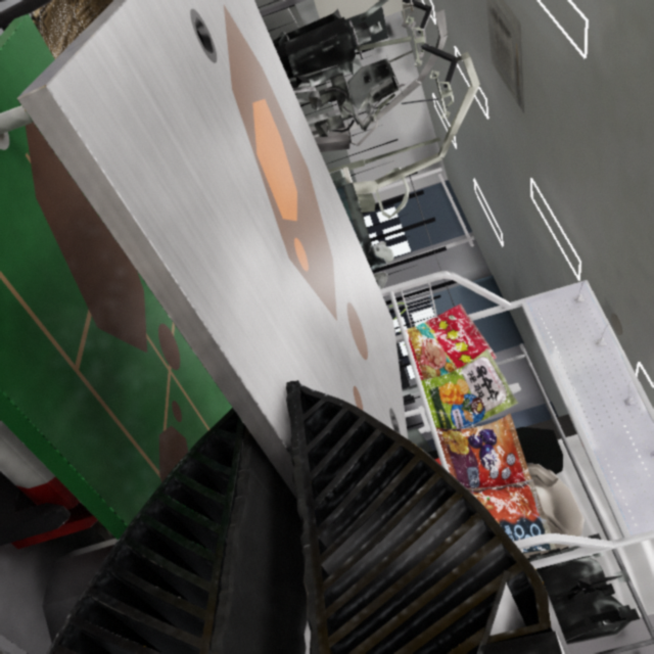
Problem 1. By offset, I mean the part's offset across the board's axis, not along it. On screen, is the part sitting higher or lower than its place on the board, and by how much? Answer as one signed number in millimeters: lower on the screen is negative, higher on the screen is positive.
+0.8 mm
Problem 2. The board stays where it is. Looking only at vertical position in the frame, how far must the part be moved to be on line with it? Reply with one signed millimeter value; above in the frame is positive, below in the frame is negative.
-0.8 mm
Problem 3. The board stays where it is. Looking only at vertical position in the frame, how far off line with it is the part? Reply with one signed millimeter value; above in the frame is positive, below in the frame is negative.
+0.8 mm
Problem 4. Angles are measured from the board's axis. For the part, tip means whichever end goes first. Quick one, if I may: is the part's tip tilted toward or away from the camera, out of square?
Away
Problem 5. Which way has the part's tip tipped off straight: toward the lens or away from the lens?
Away from the lens, by 7.9°.
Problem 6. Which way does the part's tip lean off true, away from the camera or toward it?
Away
